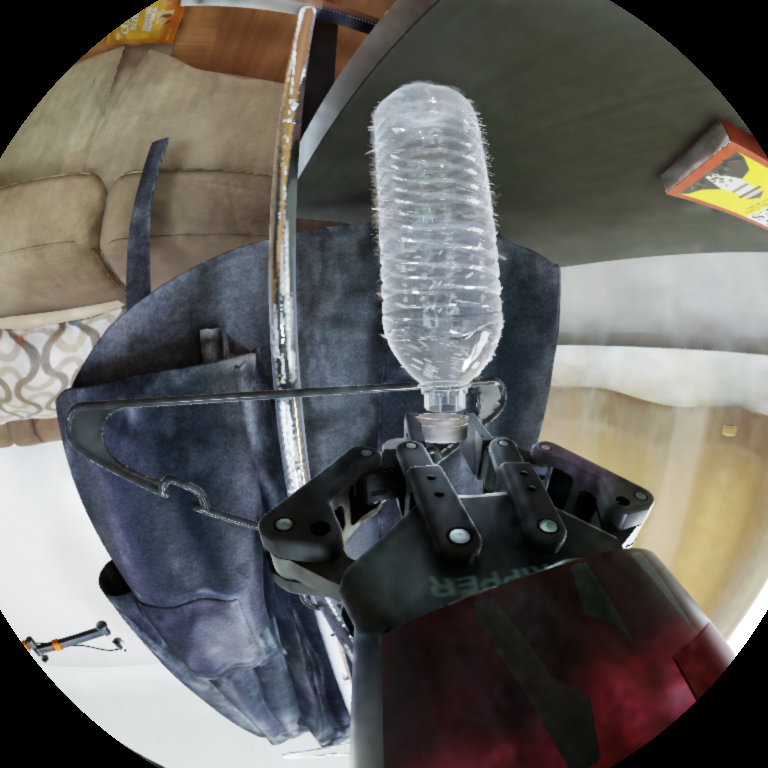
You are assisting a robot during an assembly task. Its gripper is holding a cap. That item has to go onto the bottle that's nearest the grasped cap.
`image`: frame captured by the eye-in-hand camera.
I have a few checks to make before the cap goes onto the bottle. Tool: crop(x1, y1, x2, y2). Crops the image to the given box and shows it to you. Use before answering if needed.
crop(380, 360, 480, 460)
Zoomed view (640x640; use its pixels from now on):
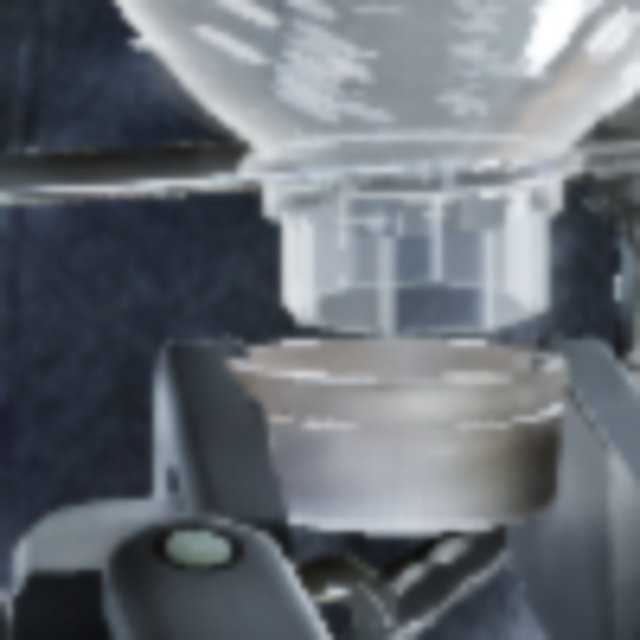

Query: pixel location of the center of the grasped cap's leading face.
(396, 359)

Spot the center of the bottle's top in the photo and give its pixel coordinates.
(413, 306)

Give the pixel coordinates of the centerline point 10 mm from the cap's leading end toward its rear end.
(393, 477)

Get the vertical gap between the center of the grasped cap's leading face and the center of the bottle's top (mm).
2.6 mm

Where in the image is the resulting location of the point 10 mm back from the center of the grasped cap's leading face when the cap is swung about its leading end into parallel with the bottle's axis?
(396, 474)

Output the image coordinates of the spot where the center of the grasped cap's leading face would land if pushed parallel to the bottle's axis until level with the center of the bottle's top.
(395, 328)

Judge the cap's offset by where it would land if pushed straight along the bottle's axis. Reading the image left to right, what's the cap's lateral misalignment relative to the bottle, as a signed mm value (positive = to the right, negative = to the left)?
-1.5 mm

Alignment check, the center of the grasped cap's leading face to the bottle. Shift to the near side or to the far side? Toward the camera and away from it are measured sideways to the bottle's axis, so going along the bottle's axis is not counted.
far side

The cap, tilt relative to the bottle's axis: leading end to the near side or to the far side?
far side
